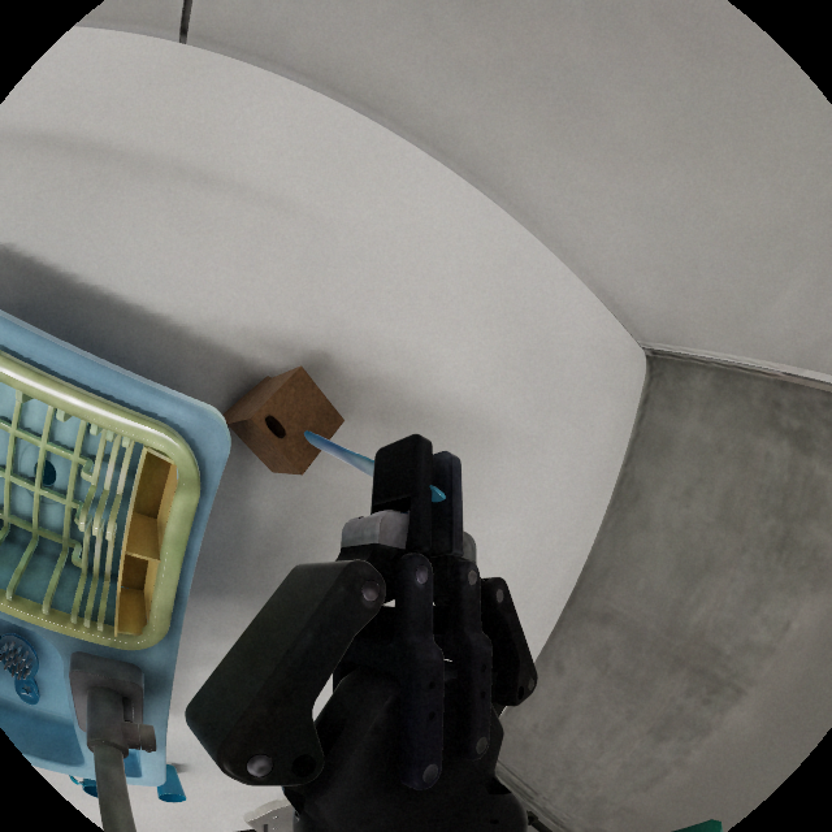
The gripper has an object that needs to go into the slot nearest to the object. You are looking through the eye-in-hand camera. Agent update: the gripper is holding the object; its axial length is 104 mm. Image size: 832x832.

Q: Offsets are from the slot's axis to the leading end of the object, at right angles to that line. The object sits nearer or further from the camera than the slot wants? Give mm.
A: Further, 8.3 mm.
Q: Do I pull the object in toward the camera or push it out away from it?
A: Pull it in toward the camera, 8.3 mm.
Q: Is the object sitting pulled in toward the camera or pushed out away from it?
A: Pushed out away from the camera, 8.3 mm.
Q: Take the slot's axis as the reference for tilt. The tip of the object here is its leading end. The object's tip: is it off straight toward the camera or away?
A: Away, by 7°.
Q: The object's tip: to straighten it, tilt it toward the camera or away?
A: Toward, by 7°.
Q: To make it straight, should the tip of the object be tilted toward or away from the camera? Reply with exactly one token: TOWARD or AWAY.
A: TOWARD
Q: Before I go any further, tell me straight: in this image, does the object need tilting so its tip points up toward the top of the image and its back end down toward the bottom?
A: No
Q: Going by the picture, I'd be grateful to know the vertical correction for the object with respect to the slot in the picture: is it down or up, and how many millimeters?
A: Up, 7.2 mm
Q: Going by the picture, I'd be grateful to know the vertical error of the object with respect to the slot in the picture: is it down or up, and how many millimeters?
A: Down, 7.2 mm
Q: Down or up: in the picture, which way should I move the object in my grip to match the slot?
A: up
